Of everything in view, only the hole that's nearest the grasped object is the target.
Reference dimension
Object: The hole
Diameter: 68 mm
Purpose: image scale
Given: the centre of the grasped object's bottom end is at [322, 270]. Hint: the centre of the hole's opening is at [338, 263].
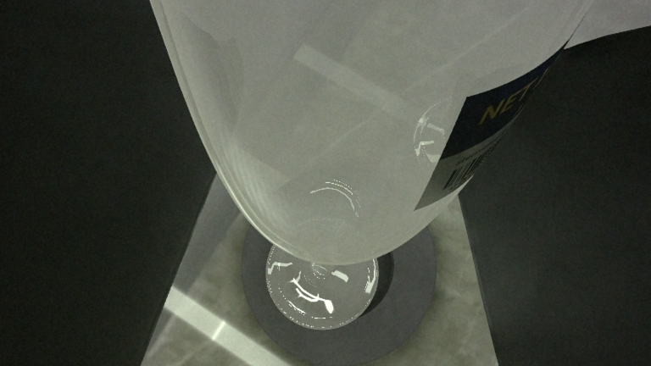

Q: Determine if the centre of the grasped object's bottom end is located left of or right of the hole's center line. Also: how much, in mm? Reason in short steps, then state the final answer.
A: Leading end at [322, 270], hole at [338, 263]
Gap along the axis ≈ 7.9 mm
Pushed straight in, it lands at [322, 269]
Its miss has a component of 16.0 px left
Scale that way ≈ 1.63 px/mm
Offset = 16.0 / 1.63 = 9.8 mm
=> 9.8 mm left

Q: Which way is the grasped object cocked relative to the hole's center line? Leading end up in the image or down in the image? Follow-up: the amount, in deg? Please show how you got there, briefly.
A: Leading end at [322, 270]
50 mm back along its center line: [325, 250]
If it were straight, that would be at [320, 276]
The difference has a component of 25.7 px up in the image
At about 2.16 px/mm, that's 25.7 / 2.16 = 11.9 mm
Its tail end leans asin(11.9 / 50) = 14° that way, so its leading end points down in the image
=> 14° down

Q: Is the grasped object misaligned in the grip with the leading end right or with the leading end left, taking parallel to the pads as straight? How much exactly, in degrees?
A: 0°

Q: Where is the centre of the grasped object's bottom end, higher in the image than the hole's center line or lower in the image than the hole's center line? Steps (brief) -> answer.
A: Leading end at [322, 270], hole at [338, 263]
Gap along the axis ≈ 7.9 mm
Pushed straight in, it lands at [322, 269]
Its miss has a component of 5.9 px down in the image
Scale that way ≈ 1.66 px/mm
Offset = 5.9 / 1.66 = 3.6 mm
=> Lower

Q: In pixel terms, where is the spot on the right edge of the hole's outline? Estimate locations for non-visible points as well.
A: [394, 263]

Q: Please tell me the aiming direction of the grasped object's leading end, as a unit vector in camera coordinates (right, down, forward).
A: [-0.03, 0.39, 0.92]

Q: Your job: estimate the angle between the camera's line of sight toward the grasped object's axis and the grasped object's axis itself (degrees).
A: 11

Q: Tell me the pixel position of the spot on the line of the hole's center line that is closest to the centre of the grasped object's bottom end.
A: [338, 264]
